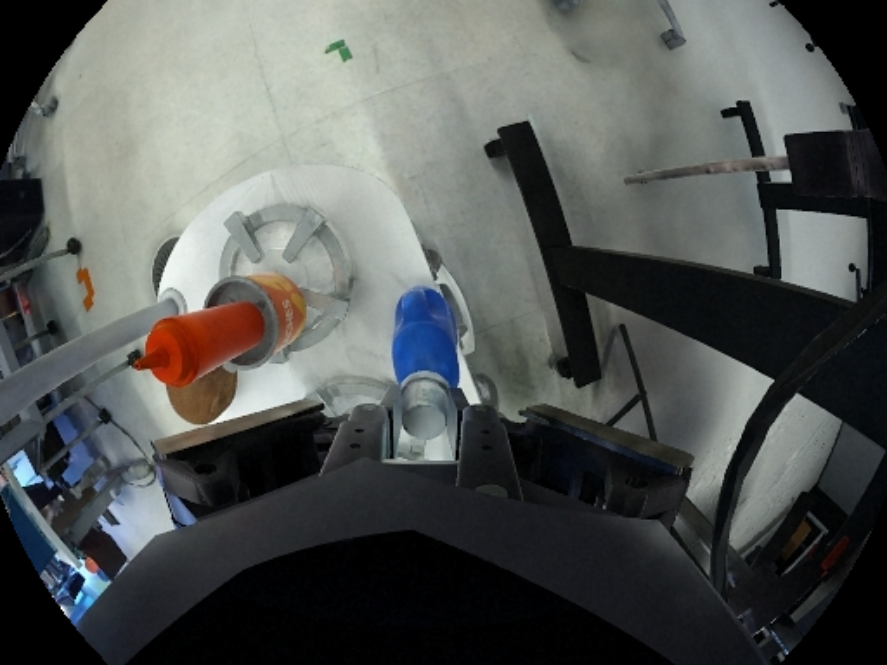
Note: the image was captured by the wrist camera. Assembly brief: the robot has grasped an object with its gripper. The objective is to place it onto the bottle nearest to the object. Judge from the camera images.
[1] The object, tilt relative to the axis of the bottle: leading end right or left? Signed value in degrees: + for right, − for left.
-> 1
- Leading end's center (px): (425, 393)
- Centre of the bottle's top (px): (425, 373)
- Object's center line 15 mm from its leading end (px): (424, 411)
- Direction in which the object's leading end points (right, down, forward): [-0.03, -0.35, 0.93]
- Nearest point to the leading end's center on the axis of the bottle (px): (425, 393)
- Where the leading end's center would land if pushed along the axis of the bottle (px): (425, 373)
